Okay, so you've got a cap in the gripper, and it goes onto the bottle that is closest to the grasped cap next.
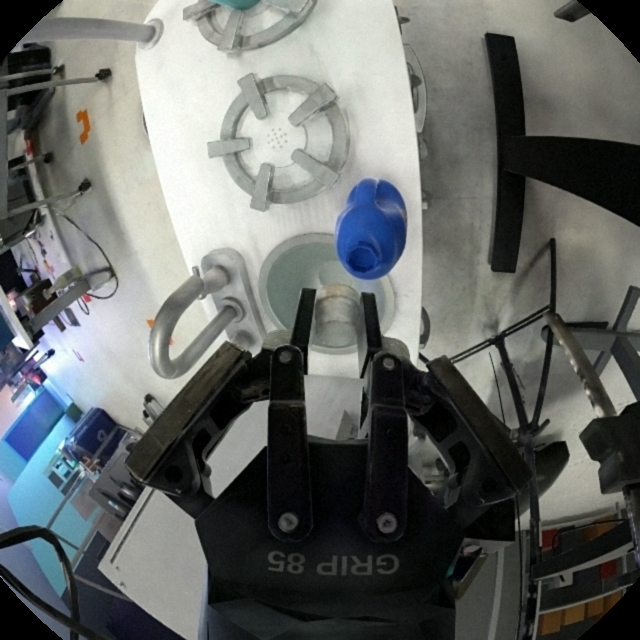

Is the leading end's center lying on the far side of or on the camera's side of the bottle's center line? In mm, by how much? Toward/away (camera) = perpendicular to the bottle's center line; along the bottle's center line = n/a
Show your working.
Leading end at (336, 301), bottle at (361, 260)
Gap along the axis ≈ 32.9 mm
Pushed straight on, it lands at (349, 273)
Its miss has a component of 17.1 px away from the camera
Scale that way ≈ 1.45 px/mm
Offset = 17.1 / 1.45 = 11.8 mm
Answer: far side, 11.8 mm
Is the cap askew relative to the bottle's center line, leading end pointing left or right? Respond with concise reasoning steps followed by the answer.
Leading end at (336, 301)
20 mm back along its center line: (336, 328)
If it were straight, that would be at (327, 323)
The difference has a component of 10.4 px right
At about 2.12 px/mm, that's 10.4 / 2.12 = 4.9 mm
Its rear end leans asin(4.9 / 20) = 14° that way, so its leading end points left
Answer: left
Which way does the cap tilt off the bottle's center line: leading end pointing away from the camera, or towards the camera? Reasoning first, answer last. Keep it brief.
Leading end at (336, 301)
20 mm back along its center line: (336, 328)
If it were straight, that would be at (327, 323)
The difference has a component of 2.6 px away from the camera
At about 1.64 px/mm, that's 2.6 / 1.64 = 1.6 mm
Its rear end leans asin(1.6 / 20) = 5° that way, so its leading end points towards the camera
Answer: towards
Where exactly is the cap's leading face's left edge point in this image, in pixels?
(314, 295)
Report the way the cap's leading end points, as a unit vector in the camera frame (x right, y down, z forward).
[0.07, -0.70, 0.71]
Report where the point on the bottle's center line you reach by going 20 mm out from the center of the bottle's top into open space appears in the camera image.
(355, 275)
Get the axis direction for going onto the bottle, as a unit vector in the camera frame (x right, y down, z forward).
[0.28, -0.57, 0.77]
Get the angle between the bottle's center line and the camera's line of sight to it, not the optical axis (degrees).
25°
